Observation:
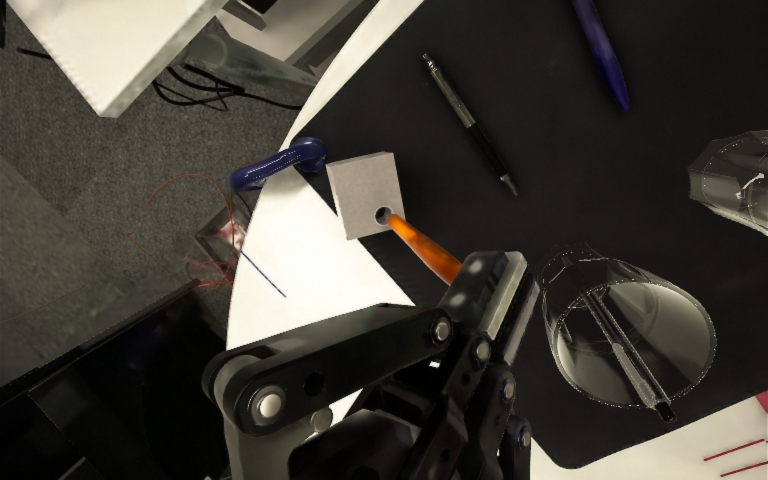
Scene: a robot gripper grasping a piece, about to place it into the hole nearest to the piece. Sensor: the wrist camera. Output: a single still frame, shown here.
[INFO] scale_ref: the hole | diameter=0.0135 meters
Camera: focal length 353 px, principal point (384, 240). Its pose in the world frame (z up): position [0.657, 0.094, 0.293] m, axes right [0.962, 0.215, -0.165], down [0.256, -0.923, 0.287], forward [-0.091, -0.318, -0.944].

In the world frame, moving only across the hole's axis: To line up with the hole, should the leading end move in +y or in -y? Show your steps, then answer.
Move right ≈ -1.0 mm, along [0.90, 0.19, -0.39]
Move down in the image ≈ 1.6 mm, along [0.22, -0.97, 0.03]
y: -1.0 × 0.19 + 1.6 × -0.97 = -1.7 mm
=> -y

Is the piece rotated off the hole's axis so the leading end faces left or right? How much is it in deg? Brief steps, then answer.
Leading end at (386, 214)
50 mm back along its center line: (410, 234)
If it were straight, that would be at (406, 229)
The difference has a component of 3.4 px right
At about 1.59 px/mm, that's 3.4 / 1.59 = 2.1 mm
Its back end leans asin(2.1 / 50) = 2° that way, so its leading end points left
=> Left, 2°

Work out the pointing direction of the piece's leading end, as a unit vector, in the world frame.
[-0.43, -0.06, -0.90]

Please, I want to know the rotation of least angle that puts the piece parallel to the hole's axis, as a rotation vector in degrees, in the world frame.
[-3, -3, 2]

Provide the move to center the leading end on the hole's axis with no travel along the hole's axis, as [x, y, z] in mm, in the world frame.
[-0.6, -1.7, 0.5]

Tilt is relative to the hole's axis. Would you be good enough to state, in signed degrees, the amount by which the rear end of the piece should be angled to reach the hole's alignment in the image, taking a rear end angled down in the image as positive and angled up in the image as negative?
-4°

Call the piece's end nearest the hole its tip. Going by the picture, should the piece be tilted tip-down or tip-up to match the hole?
tip-down

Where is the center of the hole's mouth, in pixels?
(384, 215)

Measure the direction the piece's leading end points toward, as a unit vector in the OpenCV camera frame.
[-0.28, -0.31, 0.91]

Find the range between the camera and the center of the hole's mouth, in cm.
26.2 cm

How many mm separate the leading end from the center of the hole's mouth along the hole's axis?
3.0 mm

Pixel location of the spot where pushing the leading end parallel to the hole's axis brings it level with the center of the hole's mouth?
(385, 213)
